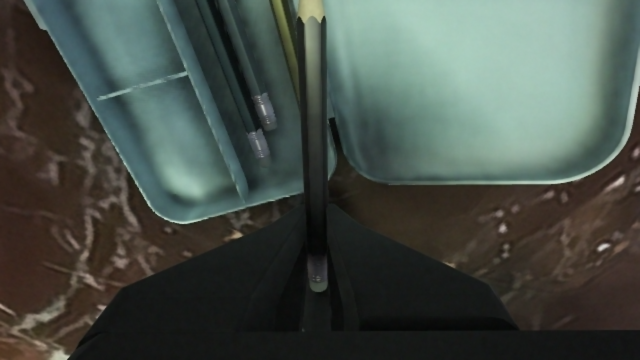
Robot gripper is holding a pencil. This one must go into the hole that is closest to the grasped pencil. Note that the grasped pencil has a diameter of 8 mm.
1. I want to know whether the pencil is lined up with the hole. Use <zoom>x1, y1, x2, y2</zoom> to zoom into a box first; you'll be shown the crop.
<zoom>260, 230, 360, 330</zoom>
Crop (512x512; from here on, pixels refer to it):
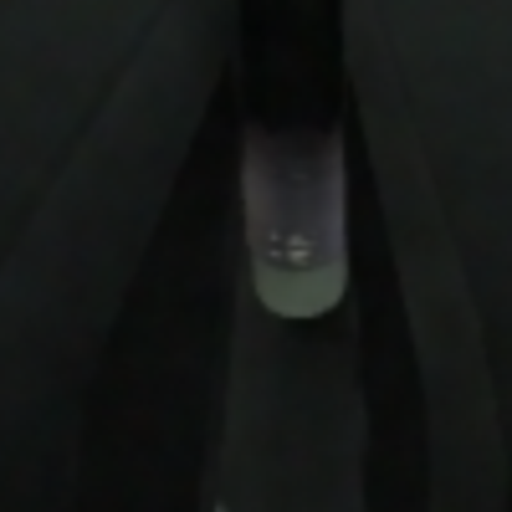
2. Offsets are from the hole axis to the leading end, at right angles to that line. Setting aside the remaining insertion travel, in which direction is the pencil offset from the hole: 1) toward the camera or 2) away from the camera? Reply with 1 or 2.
1
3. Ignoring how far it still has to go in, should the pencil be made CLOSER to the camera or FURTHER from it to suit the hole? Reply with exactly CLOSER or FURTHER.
FURTHER
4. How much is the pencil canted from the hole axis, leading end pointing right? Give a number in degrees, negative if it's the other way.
-11
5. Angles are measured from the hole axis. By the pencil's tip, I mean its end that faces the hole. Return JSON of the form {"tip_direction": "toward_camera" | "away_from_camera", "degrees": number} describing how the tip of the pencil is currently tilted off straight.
{"tip_direction": "away_from_camera", "degrees": 3}
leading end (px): (300,289)
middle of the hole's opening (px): (331,290)
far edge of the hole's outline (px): (317,245)
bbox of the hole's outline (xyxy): [265, 241, 397, 343]
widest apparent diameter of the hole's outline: 135 px
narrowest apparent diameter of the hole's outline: 96 px
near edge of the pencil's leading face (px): (309,323)
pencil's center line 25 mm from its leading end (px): (292,21)
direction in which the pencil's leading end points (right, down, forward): [0.02, 0.89, 0.45]
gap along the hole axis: 3.1 mm
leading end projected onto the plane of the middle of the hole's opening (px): (309,318)
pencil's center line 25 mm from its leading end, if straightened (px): (219,26)
